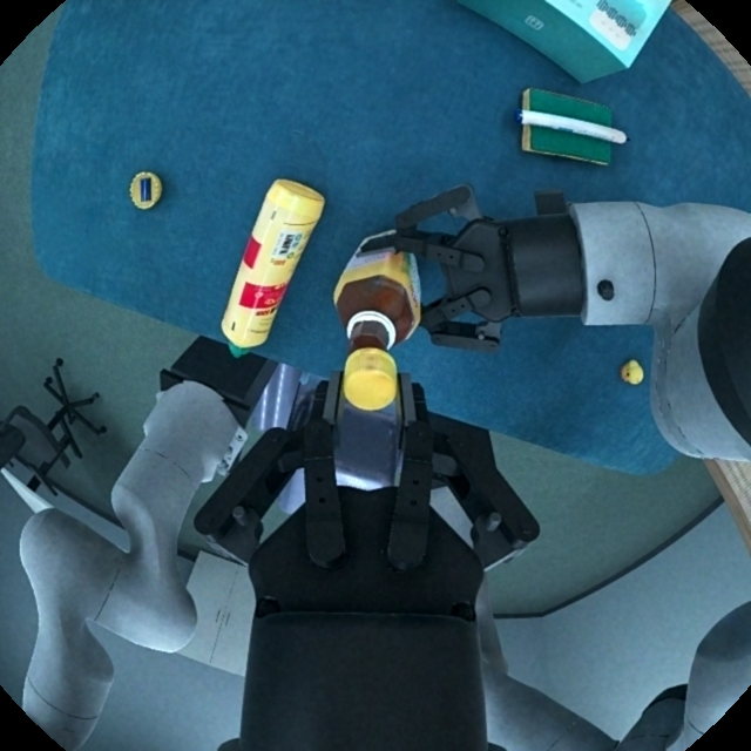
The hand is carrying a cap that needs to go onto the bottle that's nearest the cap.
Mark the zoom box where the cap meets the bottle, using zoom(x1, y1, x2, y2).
zoom(300, 300, 420, 420)
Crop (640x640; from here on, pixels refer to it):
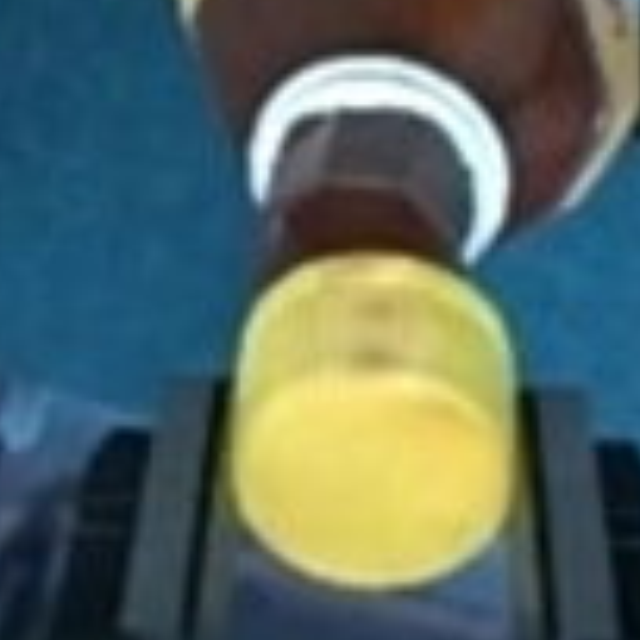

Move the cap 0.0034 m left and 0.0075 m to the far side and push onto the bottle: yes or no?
No. That move goes the wrong way. Swing the cap's tail end 4.9° left and 3.6° to the near side, pivoting on its leading end. Shift the cap 0.0034 m left and 0.0075 m to the near side. Then slide it straight on.
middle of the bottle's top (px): (358, 267)
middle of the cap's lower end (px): (372, 365)
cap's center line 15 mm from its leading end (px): (368, 460)
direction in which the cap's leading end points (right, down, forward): [0.02, -0.65, 0.76]
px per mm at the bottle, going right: 9.3
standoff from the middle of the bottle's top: 0.0069 m
